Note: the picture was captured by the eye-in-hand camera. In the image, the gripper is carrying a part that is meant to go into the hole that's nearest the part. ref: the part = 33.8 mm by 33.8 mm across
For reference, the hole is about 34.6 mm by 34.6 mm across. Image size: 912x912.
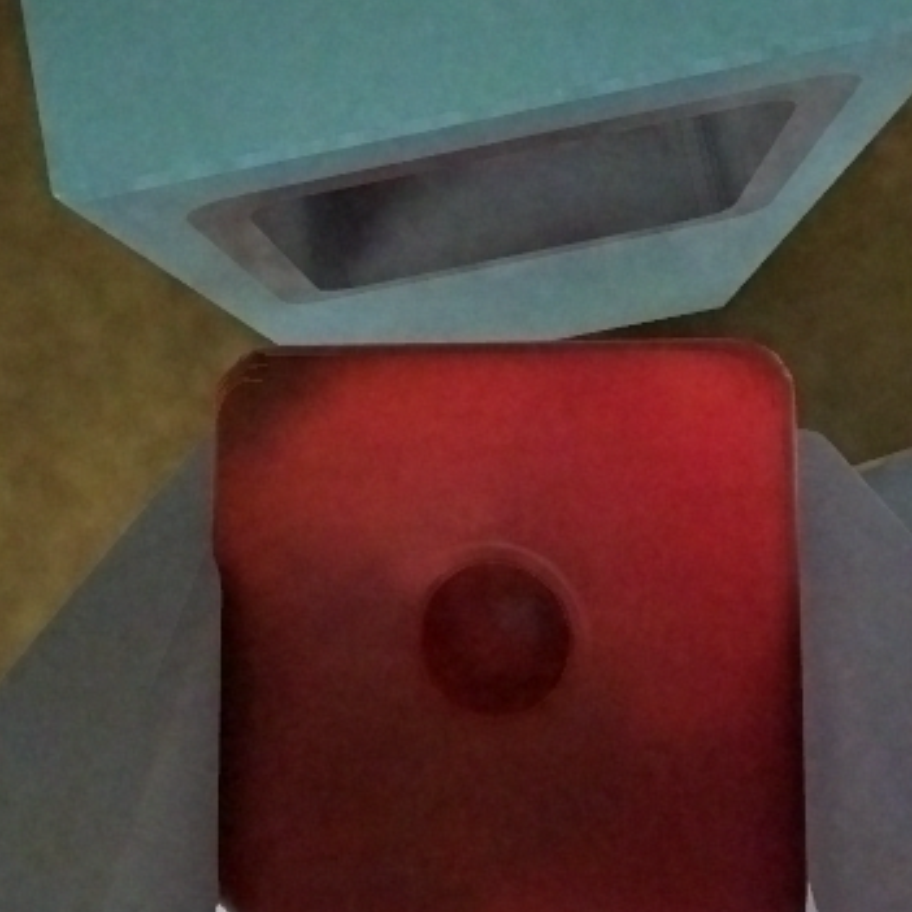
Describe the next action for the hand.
Tilt the part's rear end 11.1 degrees to the right, pivoting on its leading end. Turn it 5.8 degrees clockwise, as seen from its rear end. Move the part 2.2 mm to the right and 4.9 mm further from the camera. Then guide it straight in.
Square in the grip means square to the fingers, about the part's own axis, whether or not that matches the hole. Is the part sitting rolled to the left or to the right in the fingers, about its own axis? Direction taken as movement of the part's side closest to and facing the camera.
left
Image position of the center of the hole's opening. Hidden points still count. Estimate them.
[523, 210]
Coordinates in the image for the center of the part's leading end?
[522, 362]
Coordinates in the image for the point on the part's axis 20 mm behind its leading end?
[523, 663]
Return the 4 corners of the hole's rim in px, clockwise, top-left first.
[240, 209], [805, 93], [730, 211], [322, 294]
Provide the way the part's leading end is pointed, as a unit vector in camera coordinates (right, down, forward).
[0.00, -0.99, 0.11]
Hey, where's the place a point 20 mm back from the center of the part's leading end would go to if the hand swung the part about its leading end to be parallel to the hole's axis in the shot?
[582, 659]
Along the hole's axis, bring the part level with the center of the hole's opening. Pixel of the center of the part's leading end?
[490, 202]
